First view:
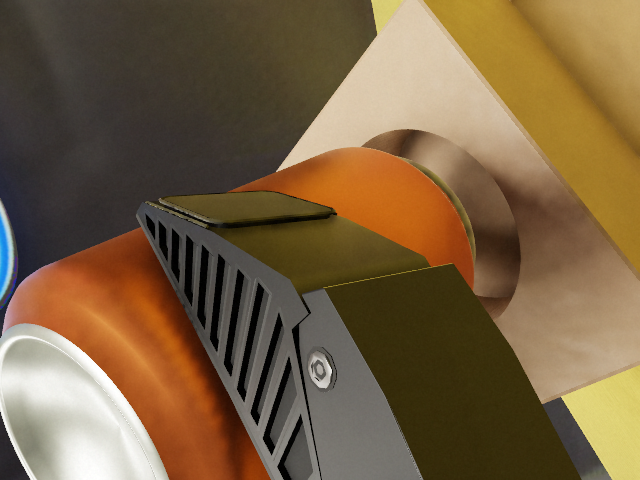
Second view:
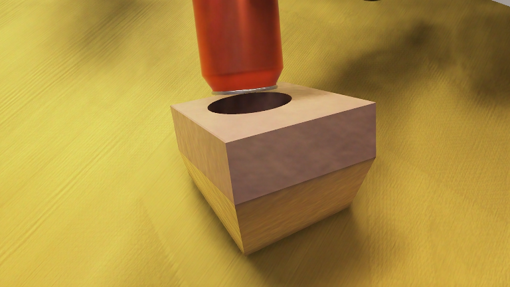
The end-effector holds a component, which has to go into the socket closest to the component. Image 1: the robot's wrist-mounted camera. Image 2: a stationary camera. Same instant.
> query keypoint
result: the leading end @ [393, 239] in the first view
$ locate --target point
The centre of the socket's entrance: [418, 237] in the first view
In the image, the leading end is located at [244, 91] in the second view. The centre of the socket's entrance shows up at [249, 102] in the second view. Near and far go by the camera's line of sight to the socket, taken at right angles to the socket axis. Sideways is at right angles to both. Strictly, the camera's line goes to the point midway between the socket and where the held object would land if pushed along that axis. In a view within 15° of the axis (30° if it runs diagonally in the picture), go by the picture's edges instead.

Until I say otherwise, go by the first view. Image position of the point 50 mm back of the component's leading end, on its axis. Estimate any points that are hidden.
[297, 305]
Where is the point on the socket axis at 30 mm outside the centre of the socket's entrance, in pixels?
[358, 271]
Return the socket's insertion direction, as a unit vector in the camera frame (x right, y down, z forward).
[0.68, -0.34, 0.65]
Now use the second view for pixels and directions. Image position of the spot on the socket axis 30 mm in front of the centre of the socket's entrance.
[245, 65]
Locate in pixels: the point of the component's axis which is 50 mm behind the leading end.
[238, 27]
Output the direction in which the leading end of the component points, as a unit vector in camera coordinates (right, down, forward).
[0.10, 0.97, 0.20]
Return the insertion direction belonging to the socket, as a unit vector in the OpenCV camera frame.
[0.11, 0.93, 0.34]
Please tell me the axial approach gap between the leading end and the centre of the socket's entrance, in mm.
9.8 mm
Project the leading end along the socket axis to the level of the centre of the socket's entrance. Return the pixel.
[246, 102]
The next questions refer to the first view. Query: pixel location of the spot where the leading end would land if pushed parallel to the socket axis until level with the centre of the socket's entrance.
[412, 229]
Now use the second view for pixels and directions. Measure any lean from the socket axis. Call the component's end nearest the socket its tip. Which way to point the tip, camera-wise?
Away from the camera.
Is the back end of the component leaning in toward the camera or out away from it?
away
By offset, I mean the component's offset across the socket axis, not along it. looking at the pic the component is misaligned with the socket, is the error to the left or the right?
to the left
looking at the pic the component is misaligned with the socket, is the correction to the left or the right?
to the right
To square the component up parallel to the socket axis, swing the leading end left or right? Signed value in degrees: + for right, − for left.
1
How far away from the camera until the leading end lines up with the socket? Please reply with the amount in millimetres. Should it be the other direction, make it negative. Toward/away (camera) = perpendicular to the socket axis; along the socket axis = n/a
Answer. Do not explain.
1.6
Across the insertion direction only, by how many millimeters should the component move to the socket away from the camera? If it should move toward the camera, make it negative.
+1.6 mm
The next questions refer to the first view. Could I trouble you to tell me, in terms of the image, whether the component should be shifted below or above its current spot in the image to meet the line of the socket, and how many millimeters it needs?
Below, 3.2 mm
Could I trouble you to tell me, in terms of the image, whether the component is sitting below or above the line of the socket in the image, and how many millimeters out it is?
Above, 3.2 mm
